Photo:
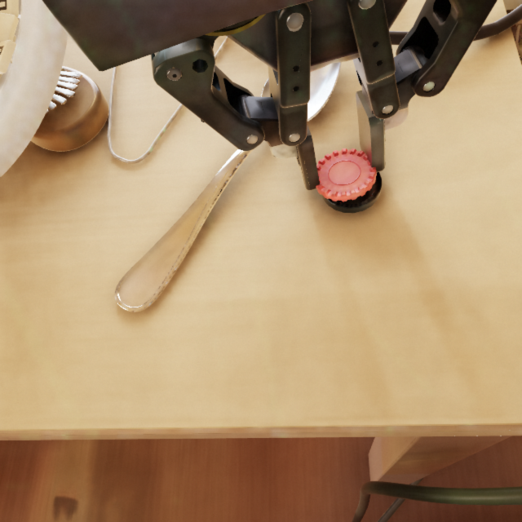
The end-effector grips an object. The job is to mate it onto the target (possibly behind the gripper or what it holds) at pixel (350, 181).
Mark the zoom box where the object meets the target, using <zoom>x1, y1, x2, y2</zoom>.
<zoom>270, 110, 420, 260</zoom>
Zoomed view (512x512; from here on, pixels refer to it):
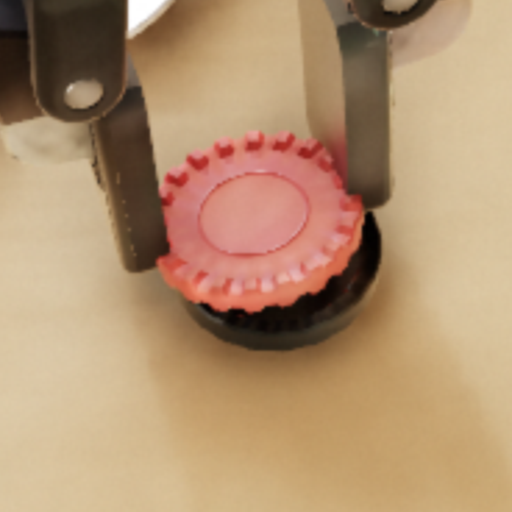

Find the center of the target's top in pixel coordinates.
(275, 244)

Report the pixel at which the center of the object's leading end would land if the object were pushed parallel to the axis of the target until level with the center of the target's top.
(255, 243)

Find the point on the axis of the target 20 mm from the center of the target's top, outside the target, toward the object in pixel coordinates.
(276, 164)

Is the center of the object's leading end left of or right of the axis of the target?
Left

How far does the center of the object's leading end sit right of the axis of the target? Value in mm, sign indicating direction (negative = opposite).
-2.9

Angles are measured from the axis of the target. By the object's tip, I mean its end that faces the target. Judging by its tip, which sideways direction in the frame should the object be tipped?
Left

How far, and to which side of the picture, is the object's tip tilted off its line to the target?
6.2° to the right

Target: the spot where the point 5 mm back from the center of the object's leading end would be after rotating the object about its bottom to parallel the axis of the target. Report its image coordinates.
(255, 211)

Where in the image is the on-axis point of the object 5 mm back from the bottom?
(252, 209)

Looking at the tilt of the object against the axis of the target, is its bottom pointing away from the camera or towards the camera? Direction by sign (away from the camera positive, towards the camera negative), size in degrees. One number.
-6.6

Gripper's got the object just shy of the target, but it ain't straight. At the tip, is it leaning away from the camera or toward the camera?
Toward

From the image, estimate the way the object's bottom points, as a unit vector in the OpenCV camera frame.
[0.24, 0.53, 0.81]

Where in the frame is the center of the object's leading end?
(255, 231)

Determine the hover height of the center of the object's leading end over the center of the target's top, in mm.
3.3

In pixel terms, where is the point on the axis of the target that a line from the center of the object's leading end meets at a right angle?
(275, 232)
